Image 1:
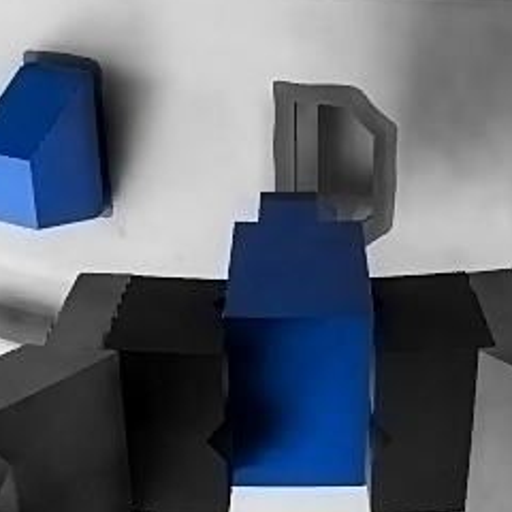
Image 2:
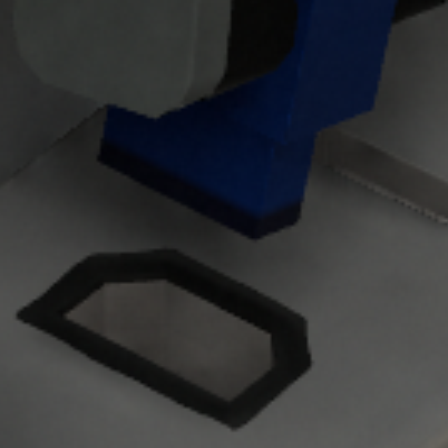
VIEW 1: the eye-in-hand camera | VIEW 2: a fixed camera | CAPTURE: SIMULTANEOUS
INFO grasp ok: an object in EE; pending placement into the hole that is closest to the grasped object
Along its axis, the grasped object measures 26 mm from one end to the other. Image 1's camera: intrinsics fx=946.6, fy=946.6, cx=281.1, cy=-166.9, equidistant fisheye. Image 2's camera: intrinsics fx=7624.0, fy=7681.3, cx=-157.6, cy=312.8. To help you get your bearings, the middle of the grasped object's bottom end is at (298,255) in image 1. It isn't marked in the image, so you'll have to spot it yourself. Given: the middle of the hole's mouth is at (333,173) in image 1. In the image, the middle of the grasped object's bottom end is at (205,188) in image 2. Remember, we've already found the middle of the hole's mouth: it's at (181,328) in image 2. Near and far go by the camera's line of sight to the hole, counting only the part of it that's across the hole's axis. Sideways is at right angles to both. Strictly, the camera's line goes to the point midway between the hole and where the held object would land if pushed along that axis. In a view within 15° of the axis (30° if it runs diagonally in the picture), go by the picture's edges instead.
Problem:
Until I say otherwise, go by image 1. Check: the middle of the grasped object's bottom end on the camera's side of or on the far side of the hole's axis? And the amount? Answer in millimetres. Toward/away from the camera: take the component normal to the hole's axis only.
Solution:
2.2 mm to the far side

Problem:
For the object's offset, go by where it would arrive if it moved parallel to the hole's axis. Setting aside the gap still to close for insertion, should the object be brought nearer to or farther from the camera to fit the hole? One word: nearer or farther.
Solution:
nearer

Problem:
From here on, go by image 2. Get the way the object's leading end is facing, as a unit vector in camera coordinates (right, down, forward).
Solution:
[-0.16, 0.88, 0.45]

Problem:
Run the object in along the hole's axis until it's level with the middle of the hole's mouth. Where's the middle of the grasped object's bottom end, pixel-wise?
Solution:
(204,339)

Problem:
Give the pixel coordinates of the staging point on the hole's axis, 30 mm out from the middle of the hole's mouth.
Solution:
(181,37)

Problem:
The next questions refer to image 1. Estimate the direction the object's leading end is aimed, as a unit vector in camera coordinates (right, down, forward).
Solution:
[0.02, -0.13, 0.99]

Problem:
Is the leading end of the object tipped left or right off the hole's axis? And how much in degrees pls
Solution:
15° left

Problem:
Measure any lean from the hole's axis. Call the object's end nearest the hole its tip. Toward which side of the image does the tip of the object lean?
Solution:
Left

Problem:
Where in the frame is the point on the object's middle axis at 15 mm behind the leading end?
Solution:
(299,335)

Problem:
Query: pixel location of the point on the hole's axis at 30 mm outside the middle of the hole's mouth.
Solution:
(256,307)

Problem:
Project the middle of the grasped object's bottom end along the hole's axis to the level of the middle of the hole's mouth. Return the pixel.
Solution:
(334,190)

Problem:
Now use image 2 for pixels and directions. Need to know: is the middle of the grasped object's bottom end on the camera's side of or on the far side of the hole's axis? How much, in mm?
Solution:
1.4 mm to the camera's side

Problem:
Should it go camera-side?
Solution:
No.
